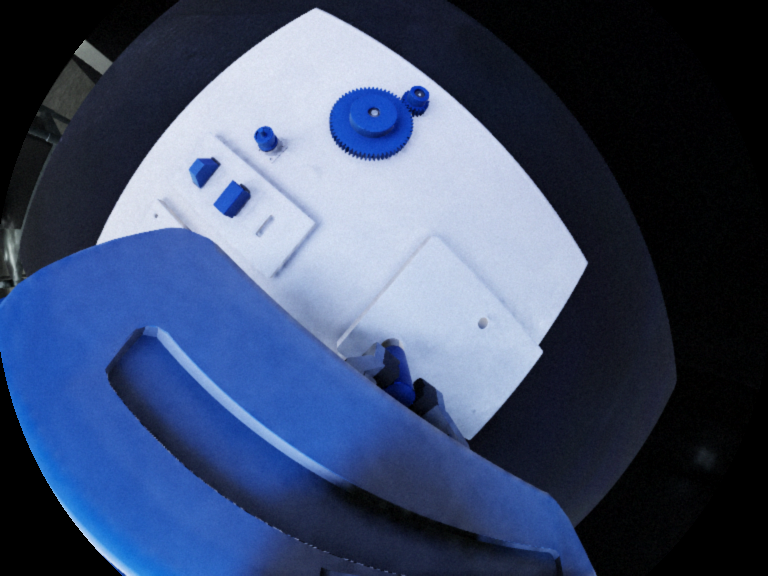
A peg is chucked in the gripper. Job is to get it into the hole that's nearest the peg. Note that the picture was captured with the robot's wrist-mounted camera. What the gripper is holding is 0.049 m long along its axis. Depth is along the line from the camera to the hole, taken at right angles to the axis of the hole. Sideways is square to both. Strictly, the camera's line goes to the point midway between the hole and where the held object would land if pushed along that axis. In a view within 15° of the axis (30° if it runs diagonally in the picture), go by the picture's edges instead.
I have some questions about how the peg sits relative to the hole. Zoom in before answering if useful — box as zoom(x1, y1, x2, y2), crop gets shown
zoom(360, 290, 480, 410)
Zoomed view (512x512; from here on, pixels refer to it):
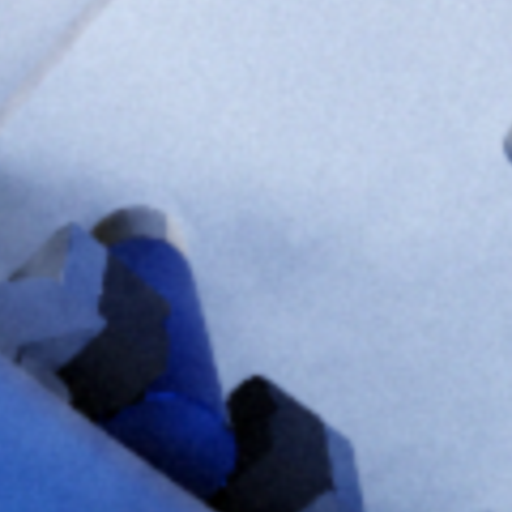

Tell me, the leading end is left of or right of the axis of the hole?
left

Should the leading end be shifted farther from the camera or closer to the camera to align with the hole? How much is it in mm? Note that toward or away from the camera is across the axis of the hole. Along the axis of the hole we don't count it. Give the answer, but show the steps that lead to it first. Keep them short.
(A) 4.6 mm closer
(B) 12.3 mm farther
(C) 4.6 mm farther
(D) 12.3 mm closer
Leading end at (140, 285), hole at (135, 256)
Gap along the axis ≈ 21.6 mm
Pushed straight in, it lands at (113, 239)
Its miss has a component of 25.7 px closer to the camera
Scale that way ≈ 5.64 px/mm
Offset = 25.7 / 5.64 = 4.6 mm
=> C
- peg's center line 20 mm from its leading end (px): (148, 343)
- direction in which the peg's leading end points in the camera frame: [-0.02, -0.13, 0.99]
